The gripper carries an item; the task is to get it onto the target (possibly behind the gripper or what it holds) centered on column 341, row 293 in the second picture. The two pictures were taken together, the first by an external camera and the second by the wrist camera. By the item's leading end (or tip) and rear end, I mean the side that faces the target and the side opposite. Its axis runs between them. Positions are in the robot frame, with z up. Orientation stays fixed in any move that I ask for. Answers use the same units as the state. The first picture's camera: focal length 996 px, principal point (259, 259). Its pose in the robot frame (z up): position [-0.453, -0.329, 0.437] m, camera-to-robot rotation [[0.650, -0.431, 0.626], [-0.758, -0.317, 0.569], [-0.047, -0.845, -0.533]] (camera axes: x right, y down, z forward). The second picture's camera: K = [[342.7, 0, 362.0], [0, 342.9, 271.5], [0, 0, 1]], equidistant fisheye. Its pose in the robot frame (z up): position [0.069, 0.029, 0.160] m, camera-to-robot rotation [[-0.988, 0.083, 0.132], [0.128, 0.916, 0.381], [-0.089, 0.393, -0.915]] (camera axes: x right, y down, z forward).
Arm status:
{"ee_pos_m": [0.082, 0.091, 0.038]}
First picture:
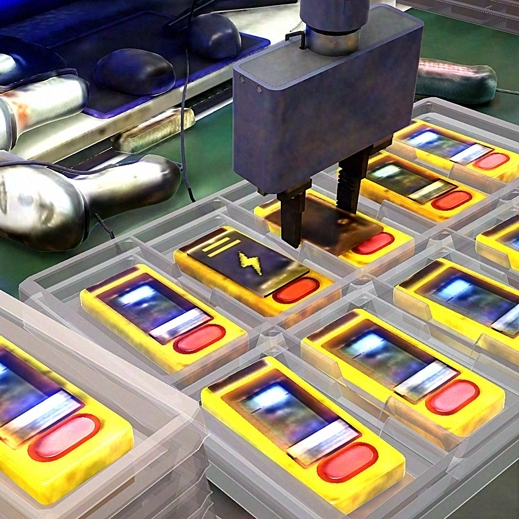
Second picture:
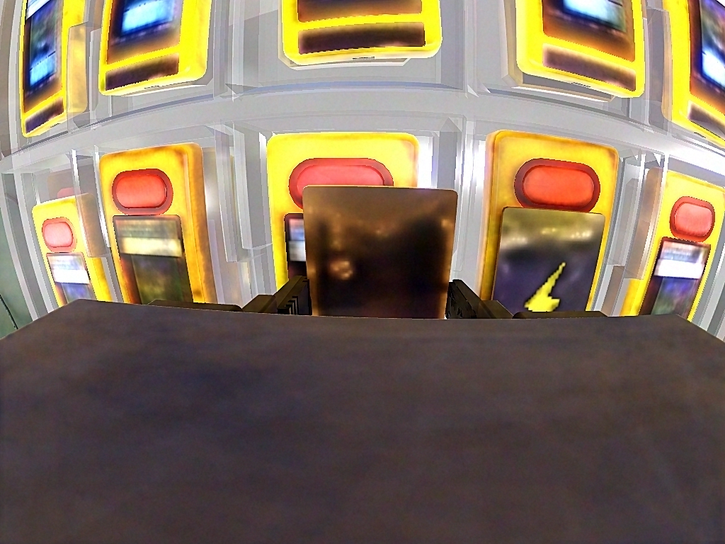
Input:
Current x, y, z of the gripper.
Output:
[0.082, 0.091, 0.038]
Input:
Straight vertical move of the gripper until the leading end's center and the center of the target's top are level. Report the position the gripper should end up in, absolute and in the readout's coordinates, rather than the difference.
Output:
[0.082, 0.091, 0.033]
